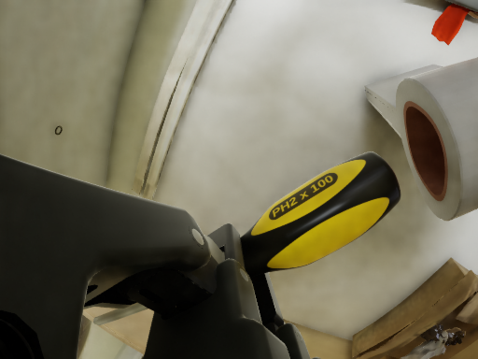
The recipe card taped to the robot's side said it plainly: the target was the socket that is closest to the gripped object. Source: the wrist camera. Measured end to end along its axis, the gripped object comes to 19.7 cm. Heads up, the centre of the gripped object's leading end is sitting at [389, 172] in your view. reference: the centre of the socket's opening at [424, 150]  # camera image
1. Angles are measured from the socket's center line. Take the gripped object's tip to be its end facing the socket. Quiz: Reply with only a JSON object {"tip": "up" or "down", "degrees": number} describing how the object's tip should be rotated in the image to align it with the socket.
{"tip": "down", "degrees": 15}

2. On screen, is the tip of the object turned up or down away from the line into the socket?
up

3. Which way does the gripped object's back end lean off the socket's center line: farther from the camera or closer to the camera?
Closer

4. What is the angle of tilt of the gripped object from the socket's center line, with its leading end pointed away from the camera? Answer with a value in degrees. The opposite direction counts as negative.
5

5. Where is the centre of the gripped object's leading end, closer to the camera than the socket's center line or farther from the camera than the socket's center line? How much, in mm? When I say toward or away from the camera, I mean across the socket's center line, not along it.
9.9 mm farther

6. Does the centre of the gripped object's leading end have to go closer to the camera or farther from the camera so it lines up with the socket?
Closer

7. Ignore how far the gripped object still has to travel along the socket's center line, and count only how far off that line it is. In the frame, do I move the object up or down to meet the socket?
up

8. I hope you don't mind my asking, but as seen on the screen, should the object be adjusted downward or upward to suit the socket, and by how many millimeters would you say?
Upward, 3.5 mm
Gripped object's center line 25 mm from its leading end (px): [337, 206]
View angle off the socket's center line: 69°
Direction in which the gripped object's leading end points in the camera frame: [0.81, -0.52, -0.25]
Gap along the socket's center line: 13.8 mm
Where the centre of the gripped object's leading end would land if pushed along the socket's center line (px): [419, 162]
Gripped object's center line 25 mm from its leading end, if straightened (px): [331, 191]
